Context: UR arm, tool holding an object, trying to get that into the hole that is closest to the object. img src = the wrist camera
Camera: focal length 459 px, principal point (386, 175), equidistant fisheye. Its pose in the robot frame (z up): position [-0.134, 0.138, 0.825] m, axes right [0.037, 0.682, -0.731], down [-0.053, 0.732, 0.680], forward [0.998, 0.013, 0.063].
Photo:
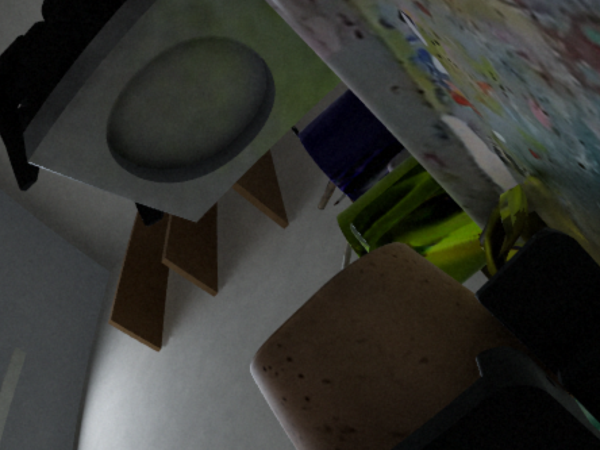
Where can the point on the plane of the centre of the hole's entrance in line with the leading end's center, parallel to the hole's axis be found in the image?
(212, 129)
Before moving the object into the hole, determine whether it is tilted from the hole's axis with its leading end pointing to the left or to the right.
left
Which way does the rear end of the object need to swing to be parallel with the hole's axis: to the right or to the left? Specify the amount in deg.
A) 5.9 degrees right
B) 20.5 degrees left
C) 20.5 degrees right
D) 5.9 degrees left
D
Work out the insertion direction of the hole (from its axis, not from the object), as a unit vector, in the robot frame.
[0.44, -0.90, 0.00]
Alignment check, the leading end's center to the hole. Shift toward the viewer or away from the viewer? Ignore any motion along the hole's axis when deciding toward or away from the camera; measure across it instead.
toward
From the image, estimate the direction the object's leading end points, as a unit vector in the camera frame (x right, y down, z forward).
[-0.68, -0.67, 0.31]
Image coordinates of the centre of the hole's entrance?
(195, 117)
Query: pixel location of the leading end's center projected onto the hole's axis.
(312, 304)
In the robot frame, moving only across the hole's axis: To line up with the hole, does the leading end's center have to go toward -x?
yes
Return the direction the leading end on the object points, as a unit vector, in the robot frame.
[0.32, -0.95, 0.06]
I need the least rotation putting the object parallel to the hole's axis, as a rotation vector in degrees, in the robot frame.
[3, 1, 7]
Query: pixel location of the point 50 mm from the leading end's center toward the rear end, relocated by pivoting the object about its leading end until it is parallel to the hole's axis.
(408, 412)
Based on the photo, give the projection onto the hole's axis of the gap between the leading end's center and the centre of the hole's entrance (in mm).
107.0 mm
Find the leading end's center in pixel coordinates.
(329, 307)
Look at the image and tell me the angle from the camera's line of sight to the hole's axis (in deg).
44.8 degrees
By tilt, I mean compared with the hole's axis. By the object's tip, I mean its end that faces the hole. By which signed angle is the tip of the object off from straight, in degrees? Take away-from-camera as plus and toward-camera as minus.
-5.6°
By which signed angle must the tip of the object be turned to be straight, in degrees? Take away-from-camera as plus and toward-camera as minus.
+5.6°
